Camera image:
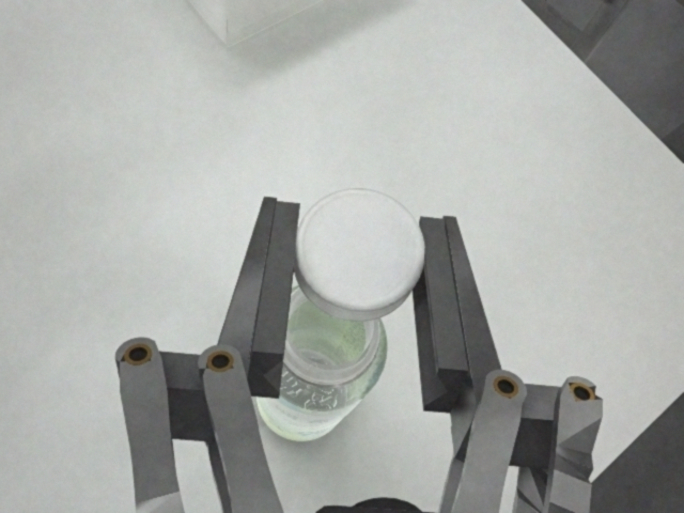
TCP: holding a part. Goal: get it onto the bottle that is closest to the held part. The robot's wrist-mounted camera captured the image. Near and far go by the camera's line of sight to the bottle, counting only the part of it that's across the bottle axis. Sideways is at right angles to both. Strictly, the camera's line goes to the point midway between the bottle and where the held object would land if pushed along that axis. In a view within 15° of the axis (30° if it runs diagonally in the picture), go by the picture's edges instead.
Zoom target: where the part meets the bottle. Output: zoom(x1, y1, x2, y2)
zoom(210, 160, 510, 460)
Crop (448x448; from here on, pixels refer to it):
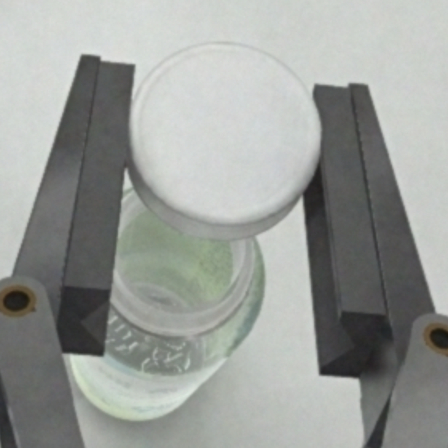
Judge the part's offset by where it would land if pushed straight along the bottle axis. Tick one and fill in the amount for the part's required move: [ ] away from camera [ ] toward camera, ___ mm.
Toward camera, 12.7 mm
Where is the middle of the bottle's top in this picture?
(181, 242)
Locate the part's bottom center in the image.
(218, 149)
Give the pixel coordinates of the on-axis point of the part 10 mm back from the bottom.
(224, 133)
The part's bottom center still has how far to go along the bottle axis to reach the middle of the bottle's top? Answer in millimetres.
32.4 mm
